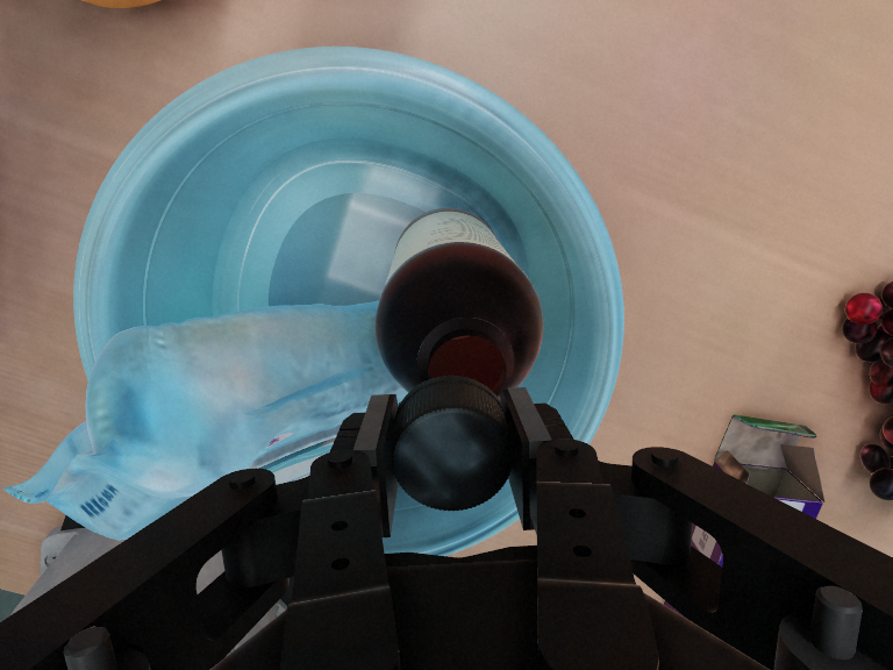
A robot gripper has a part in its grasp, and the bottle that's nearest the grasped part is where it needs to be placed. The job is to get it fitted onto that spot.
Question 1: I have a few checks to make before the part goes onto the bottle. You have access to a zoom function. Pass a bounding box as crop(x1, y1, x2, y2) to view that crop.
crop(280, 280, 560, 560)
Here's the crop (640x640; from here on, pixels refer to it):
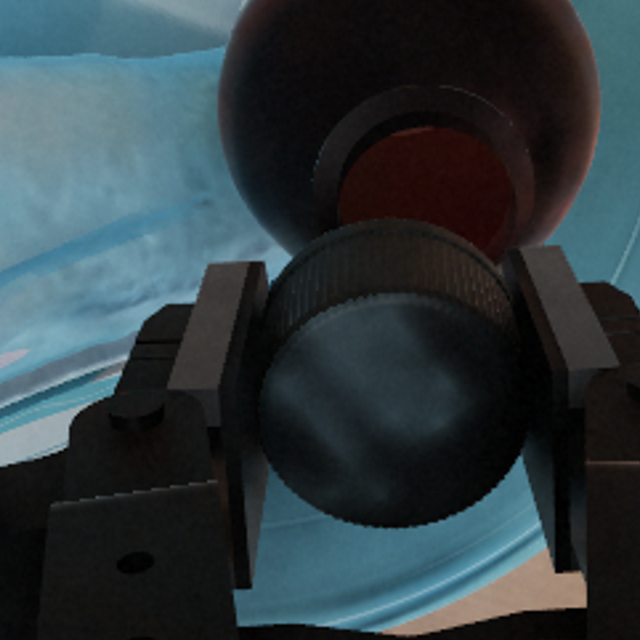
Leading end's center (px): (389, 336)
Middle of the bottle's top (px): (423, 193)
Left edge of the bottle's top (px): (312, 206)
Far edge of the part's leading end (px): (403, 446)
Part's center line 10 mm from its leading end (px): (391, 380)
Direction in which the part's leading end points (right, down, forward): [-0.02, -0.34, 0.94]
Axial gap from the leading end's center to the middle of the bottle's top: 34 mm
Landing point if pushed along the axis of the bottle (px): (380, 222)
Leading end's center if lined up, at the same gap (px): (441, 301)
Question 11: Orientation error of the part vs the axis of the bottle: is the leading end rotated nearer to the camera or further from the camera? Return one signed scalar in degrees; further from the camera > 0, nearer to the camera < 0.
0
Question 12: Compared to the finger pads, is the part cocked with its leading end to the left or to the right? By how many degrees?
0°
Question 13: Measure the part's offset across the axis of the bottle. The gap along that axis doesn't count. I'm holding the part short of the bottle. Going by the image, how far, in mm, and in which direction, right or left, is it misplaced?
7 mm, left
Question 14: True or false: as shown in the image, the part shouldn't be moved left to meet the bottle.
True
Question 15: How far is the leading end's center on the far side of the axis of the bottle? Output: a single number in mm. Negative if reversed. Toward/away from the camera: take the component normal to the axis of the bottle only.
4
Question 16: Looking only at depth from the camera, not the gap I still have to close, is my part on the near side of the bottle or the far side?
It's on the far side.
